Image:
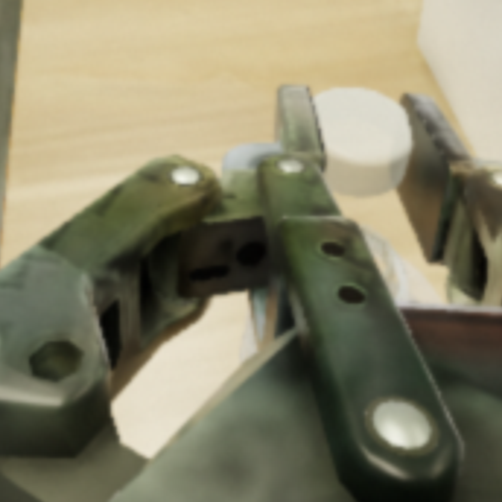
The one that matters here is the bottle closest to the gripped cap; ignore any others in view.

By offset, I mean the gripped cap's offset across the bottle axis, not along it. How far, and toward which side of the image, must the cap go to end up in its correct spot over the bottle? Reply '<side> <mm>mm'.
right 3.8mm
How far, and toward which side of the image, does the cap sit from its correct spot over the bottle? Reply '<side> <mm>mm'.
left 3.8mm
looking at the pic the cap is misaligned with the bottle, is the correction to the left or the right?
to the right
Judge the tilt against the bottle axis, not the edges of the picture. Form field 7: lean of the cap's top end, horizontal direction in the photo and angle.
Right, 5°
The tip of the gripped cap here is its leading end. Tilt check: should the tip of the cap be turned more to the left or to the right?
right
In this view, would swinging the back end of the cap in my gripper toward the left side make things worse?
No
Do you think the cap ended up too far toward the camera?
No
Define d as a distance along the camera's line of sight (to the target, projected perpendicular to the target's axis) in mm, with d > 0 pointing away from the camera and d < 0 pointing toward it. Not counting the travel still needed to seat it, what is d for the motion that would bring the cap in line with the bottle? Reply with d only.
-3.2
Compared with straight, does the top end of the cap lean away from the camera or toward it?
away
